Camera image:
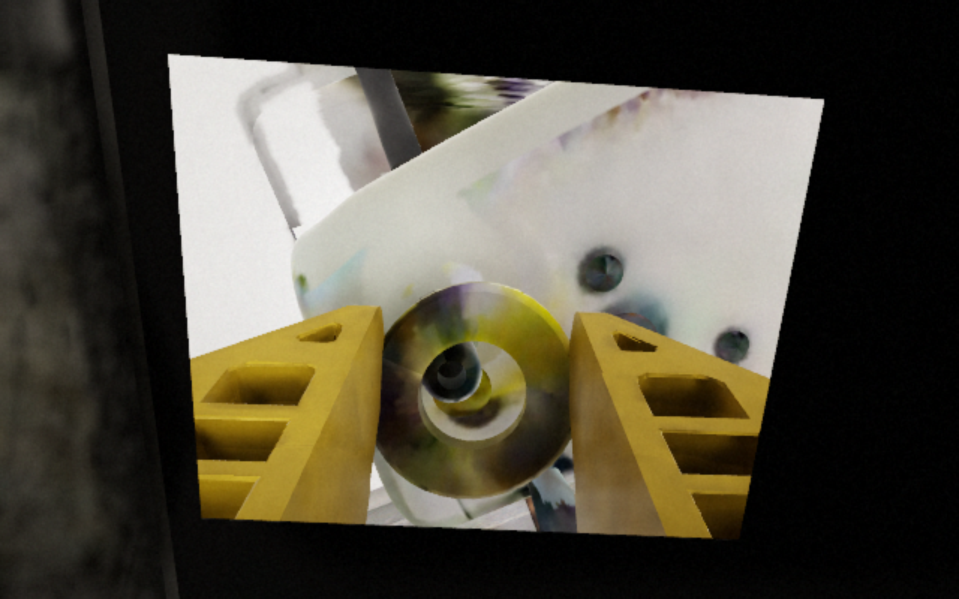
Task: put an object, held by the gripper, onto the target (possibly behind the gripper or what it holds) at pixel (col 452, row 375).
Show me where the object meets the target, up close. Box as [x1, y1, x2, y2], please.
[340, 210, 630, 500]
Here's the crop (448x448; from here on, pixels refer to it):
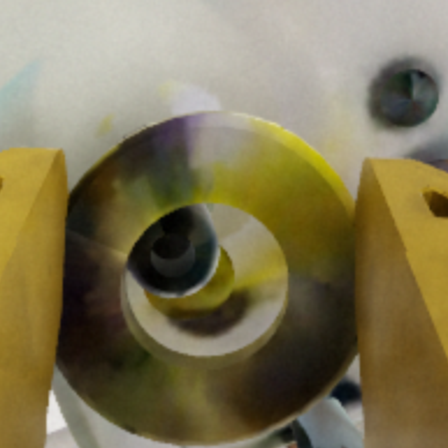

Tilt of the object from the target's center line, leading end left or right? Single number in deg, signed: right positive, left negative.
5

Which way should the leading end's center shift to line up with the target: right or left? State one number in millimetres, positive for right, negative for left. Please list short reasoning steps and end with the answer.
Leading end at (203, 274), target at (174, 255)
Gap along the axis ≈ 7.6 mm
Pushed straight on, it lands at (196, 250)
Its miss has a component of 22.6 px right
Scale that way ≈ 8.59 px/mm
Offset = 22.6 / 8.59 = 2.6 mm
So: -2.6

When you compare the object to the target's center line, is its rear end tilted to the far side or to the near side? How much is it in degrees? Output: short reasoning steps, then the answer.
Leading end at (203, 274)
10 mm back along its center line: (201, 297)
If it were straight, that would be at (213, 310)
The difference has a component of 14.8 px to the near side
At about 9.07 px/mm, that's 14.8 / 9.07 = 1.6 mm
Its rear end leans asin(1.6 / 10) = 9° that way, so its leading end points to the far side
So: Near side, 9 degrees
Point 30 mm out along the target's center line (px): (200, 370)
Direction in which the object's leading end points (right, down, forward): [0.01, -0.11, 0.99]
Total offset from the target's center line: 2.6 mm
